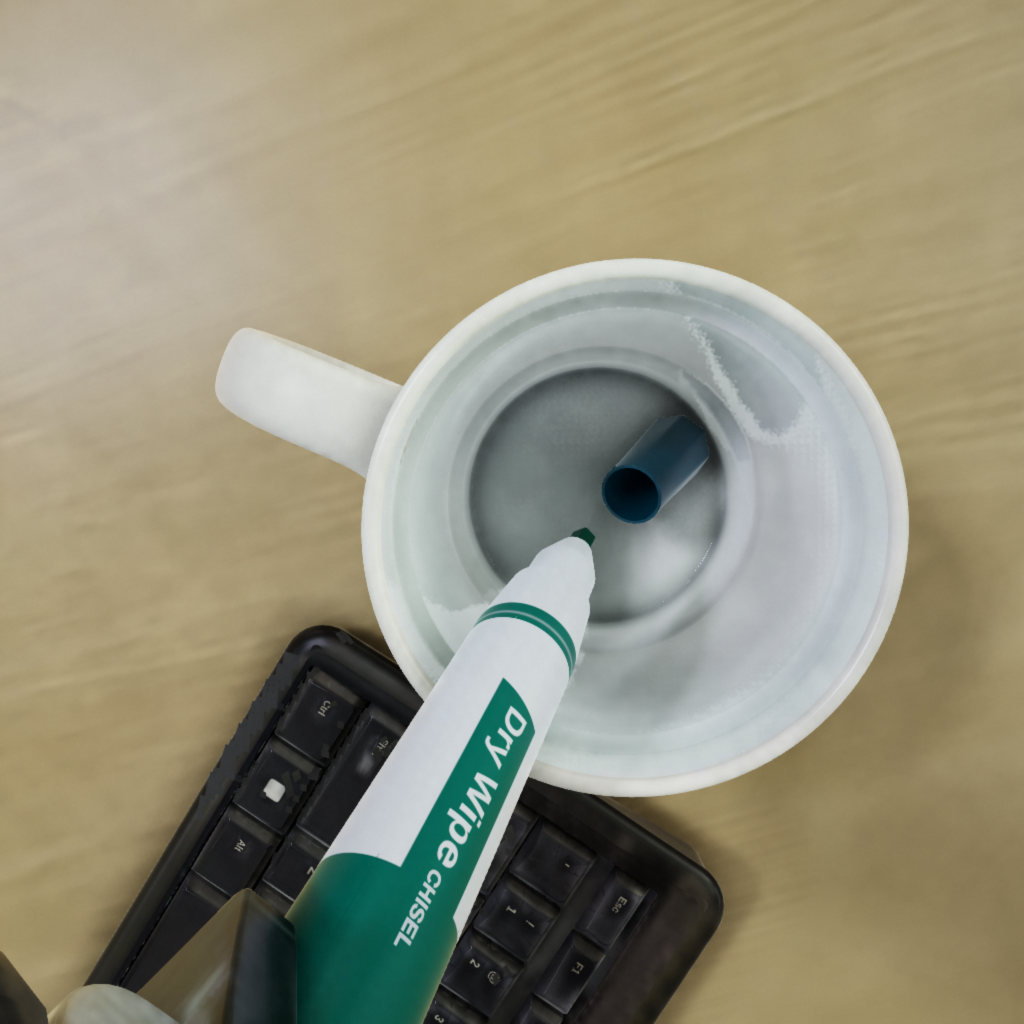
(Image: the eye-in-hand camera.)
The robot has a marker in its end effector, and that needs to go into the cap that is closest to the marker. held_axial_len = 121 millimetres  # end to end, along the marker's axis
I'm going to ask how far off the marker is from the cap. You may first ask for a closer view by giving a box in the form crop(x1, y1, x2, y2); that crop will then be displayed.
crop(440, 380, 660, 600)
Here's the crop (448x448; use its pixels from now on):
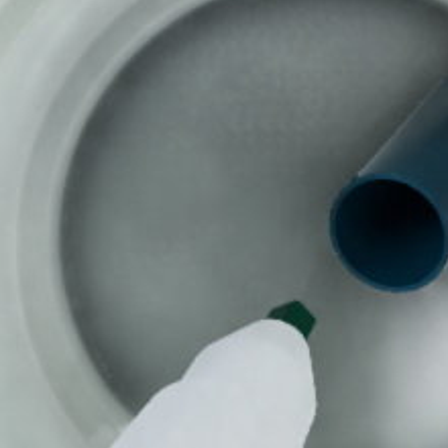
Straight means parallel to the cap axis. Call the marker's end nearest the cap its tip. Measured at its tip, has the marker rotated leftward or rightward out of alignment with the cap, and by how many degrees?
Leftward, 7°
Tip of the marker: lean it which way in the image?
Right
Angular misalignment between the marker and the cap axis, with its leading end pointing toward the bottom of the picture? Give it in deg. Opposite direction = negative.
-5
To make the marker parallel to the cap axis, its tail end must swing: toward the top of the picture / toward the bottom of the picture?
up
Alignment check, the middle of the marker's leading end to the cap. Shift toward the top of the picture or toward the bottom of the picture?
down
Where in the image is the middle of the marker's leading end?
(290, 312)
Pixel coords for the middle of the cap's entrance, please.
(389, 233)
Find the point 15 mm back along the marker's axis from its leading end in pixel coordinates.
(246, 395)
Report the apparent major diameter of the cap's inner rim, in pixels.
116
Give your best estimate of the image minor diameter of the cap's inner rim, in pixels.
100
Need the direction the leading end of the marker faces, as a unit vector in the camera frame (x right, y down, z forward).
[0.34, -0.48, 0.81]
